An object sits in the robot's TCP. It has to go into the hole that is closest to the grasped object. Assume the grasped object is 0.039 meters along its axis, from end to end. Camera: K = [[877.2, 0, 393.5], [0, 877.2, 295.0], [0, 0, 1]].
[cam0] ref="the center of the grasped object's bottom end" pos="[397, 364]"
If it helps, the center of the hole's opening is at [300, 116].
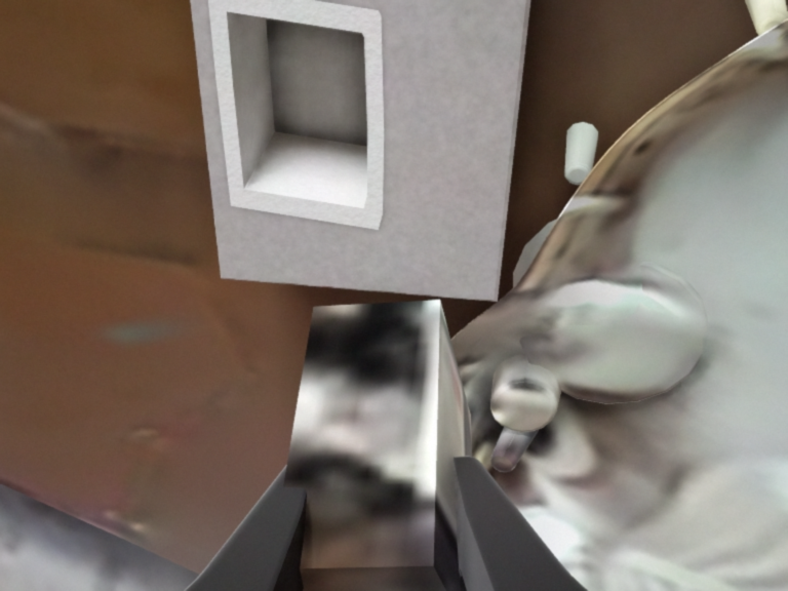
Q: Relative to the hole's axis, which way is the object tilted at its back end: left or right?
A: Right

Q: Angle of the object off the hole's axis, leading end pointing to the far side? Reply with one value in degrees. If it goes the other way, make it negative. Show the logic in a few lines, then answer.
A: Leading end at [397, 364]
30 mm back along its center line: [388, 551]
If it were straight, that would be at [369, 522]
The difference has a component of 26.5 px to the far side
At about 5.45 px/mm, that's 26.5 / 5.45 = 4.9 mm
Its back end leans asin(4.9 / 30) = 9° that way, so its leading end points to the near side
=> -9

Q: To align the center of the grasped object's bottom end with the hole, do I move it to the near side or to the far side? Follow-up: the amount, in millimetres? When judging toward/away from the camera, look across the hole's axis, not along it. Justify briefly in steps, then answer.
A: Leading end at [397, 364], hole at [300, 116]
Gap along the axis ≈ 30.2 mm
Pushed straight in, it lands at [416, 254]
Its miss has a component of 97.9 px to the far side
Scale that way ≈ 5.2 px/mm
Offset = 97.9 / 5.2 = 18.8 mm
=> 18.8 mm to the near side

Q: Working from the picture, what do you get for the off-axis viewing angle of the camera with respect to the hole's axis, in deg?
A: 27

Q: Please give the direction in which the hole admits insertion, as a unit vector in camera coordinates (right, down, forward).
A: [0.11, -0.57, 0.81]

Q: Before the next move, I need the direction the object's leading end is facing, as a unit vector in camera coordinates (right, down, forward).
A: [0.04, -0.72, 0.69]
